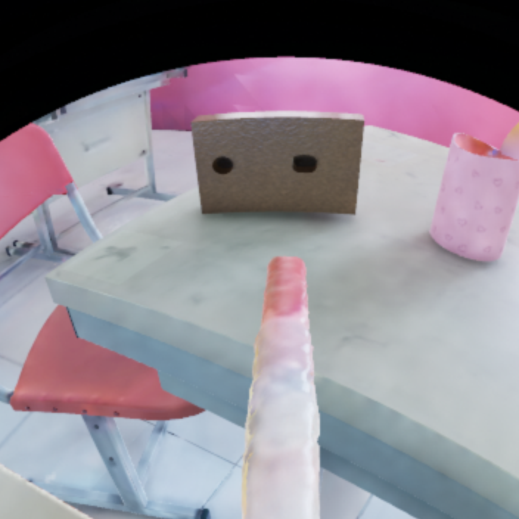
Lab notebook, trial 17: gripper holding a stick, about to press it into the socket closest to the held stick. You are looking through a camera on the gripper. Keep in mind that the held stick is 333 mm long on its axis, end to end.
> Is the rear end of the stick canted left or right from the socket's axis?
right
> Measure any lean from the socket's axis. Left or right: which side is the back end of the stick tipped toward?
Right
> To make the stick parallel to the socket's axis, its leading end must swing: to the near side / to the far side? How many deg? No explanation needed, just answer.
7° to the near side
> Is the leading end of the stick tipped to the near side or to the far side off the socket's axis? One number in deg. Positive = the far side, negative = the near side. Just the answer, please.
+7
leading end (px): (286, 269)
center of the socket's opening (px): (304, 163)
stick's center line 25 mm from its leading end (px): (285, 290)
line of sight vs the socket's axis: 18°
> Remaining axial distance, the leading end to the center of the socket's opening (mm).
Can't tell exactly from this far: roughly 168 to 211 mm. A closer look would settle it.
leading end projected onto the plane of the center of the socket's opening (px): (303, 164)
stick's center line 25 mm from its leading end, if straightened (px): (282, 295)
